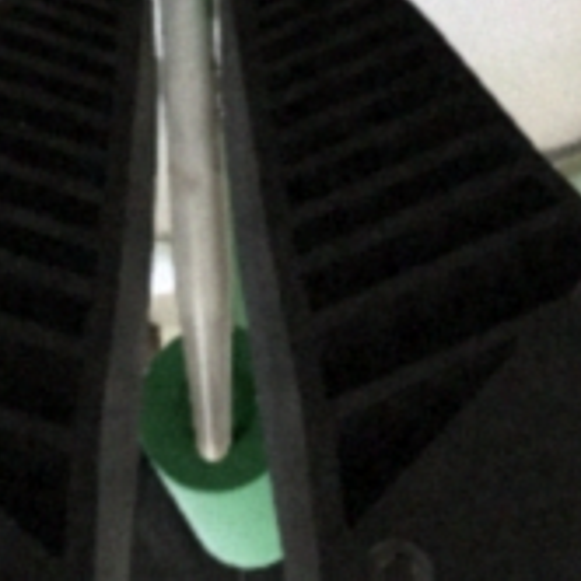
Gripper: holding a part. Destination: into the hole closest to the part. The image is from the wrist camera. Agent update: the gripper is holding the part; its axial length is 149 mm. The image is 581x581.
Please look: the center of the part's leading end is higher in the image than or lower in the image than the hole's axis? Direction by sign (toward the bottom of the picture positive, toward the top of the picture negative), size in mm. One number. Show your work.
Leading end at (213, 444), hole at (215, 404)
Gap along the axis ≈ 9.2 mm
Pushed straight in, it lands at (220, 461)
Its miss has a component of 56.4 px toward the bottom of the picture
Scale that way ≈ 7.99 px/mm
Offset = 56.4 / 7.99 = 7.1 mm
Answer: 7.1

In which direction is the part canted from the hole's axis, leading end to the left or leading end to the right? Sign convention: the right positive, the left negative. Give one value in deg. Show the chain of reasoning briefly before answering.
Leading end at (213, 444)
50 mm back along its center line: (198, 203)
If it were straight, that would be at (161, 323)
The difference has a component of 32.0 px to the right
At about 9.88 px/mm, that's 32.0 / 9.88 = 3.2 mm
Its tail end leans asin(3.2 / 50) = 4° that way, so its leading end points to the left
Answer: -4

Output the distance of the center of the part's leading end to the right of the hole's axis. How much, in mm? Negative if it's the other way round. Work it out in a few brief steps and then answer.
Leading end at (213, 444), hole at (215, 404)
Gap along the axis ≈ 9.2 mm
Pushed straight in, it lands at (220, 461)
Its miss has a component of 5.0 px to the right
Scale that way ≈ 7.36 px/mm
Offset = 5.0 / 7.36 = 0.7 mm
Answer: 0.7

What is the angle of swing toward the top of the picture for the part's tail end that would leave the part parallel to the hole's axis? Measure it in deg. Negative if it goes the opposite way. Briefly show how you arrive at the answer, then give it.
Leading end at (213, 444)
50 mm back along its center line: (198, 203)
If it were straight, that would be at (161, 323)
The difference has a component of 124.7 px toward the top of the picture
At about 9.92 px/mm, that's 124.7 / 9.92 = 12.6 mm
Its tail end leans asin(12.6 / 50) = 15° that way, so its leading end points toward the bottom of the picture
Answer: -15
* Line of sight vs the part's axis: 27°
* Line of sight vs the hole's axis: 15°
